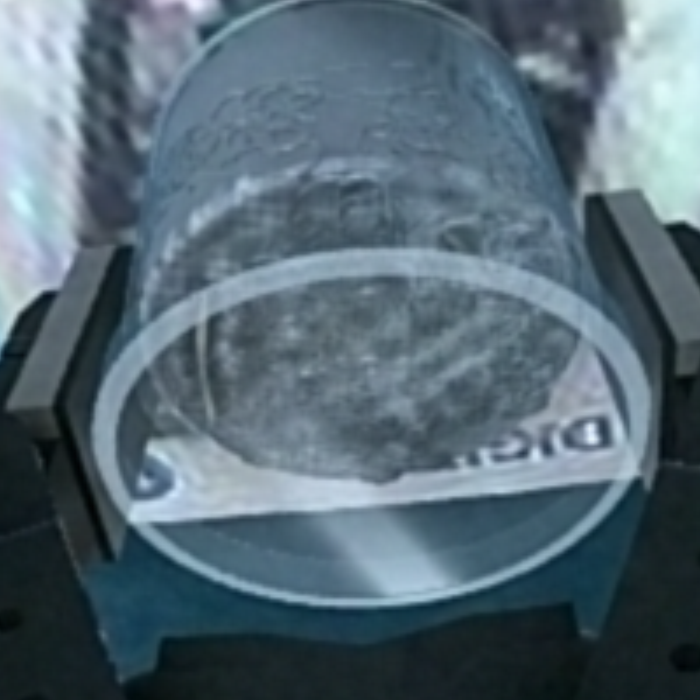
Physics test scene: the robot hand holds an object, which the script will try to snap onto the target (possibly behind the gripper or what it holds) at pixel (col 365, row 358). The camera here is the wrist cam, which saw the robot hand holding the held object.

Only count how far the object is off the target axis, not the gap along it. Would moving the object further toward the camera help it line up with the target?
No
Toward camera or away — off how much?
2 mm toward the camera.
